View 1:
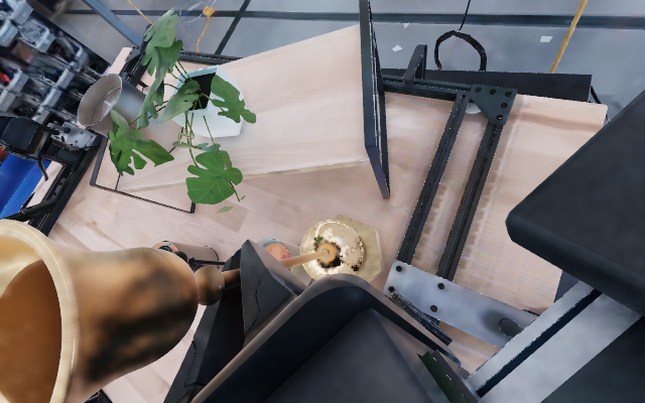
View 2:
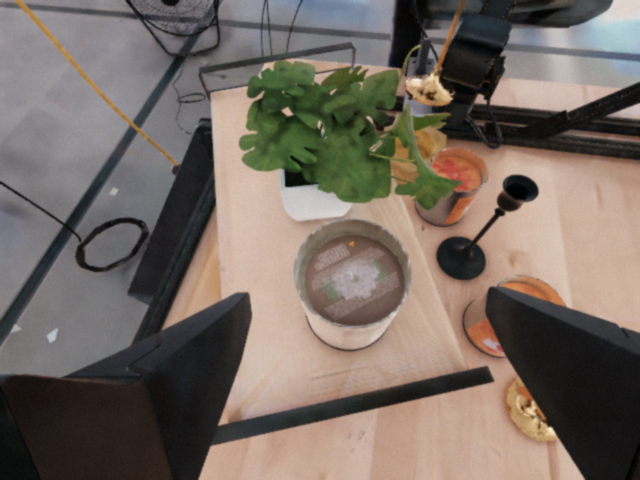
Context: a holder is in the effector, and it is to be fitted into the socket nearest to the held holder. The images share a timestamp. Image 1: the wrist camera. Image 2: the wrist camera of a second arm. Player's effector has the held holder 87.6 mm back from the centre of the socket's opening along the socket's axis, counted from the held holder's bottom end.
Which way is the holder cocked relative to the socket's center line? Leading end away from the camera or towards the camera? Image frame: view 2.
Towards
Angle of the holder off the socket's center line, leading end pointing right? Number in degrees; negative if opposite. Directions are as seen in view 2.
-4
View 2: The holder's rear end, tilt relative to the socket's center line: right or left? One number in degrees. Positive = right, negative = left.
+4
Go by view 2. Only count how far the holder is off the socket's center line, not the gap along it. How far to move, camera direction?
11 mm toward the camera.
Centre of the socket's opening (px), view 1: [342, 252]
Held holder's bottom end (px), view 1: [331, 251]
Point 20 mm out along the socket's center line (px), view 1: [339, 251]
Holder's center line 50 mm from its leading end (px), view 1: [320, 254]
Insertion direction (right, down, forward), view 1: [0.31, 0.28, 0.91]
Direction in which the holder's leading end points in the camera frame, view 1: [0.22, 0.15, 0.96]
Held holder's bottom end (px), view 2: [429, 91]
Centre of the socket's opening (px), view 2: [413, 143]
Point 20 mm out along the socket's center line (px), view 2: [416, 134]
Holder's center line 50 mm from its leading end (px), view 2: [443, 52]
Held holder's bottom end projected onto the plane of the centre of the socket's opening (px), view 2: [415, 139]
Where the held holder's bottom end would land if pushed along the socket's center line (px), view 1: [348, 257]
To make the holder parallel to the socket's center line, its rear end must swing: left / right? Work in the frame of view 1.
Left
